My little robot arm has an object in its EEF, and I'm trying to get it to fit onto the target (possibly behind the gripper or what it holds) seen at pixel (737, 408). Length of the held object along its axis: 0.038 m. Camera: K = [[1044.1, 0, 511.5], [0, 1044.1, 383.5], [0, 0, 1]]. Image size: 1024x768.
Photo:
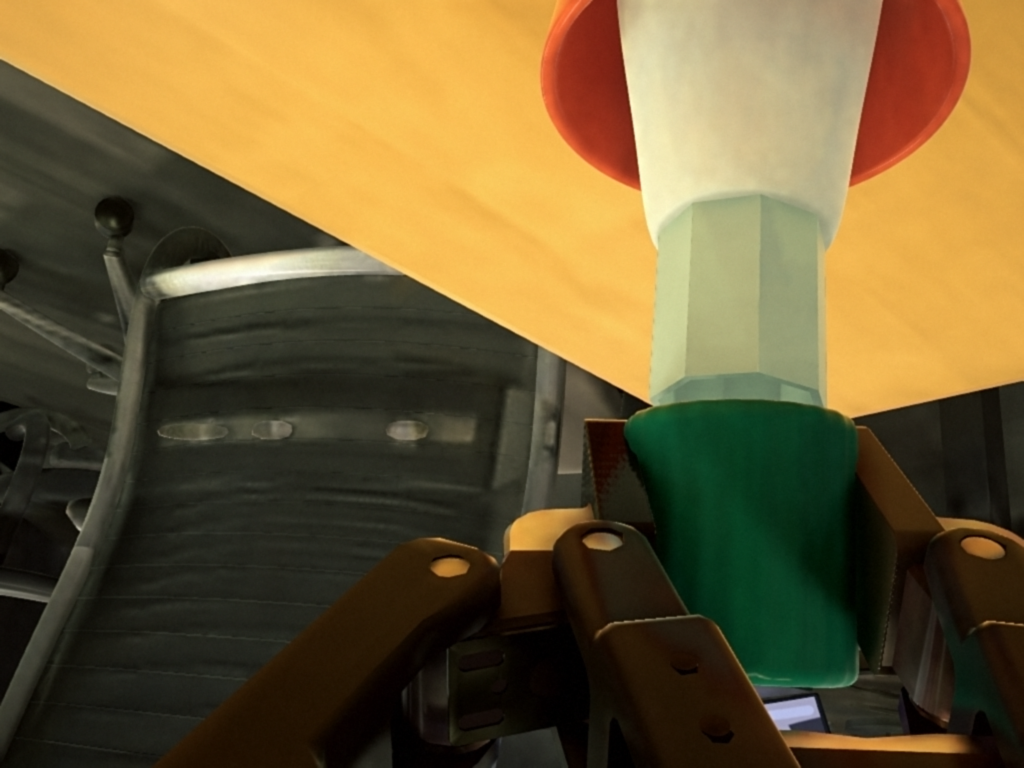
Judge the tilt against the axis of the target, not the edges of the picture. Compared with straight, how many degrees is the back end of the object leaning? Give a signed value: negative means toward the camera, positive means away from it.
+11.0°

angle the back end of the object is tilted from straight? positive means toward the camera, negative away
-11.0°

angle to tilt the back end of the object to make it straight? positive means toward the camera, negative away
+11.0°

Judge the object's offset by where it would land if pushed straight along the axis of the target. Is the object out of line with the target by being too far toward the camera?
Yes
